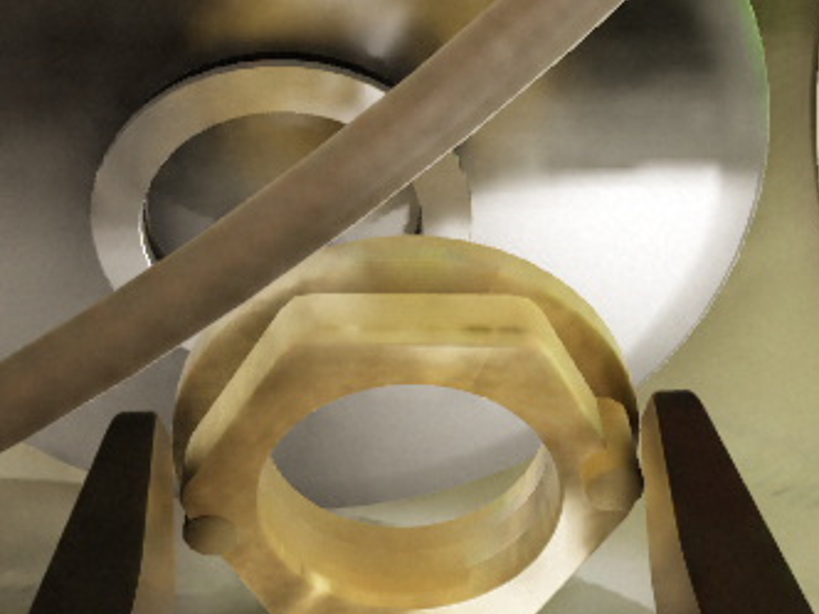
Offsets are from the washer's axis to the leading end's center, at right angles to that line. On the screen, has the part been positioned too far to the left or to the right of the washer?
It has been positioned too far to the right.
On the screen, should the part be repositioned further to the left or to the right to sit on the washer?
It should be repositioned further to the left.
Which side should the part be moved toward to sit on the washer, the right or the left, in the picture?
left
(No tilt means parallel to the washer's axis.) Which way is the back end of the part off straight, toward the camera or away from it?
Toward the camera, by 3°.
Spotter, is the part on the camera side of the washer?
No
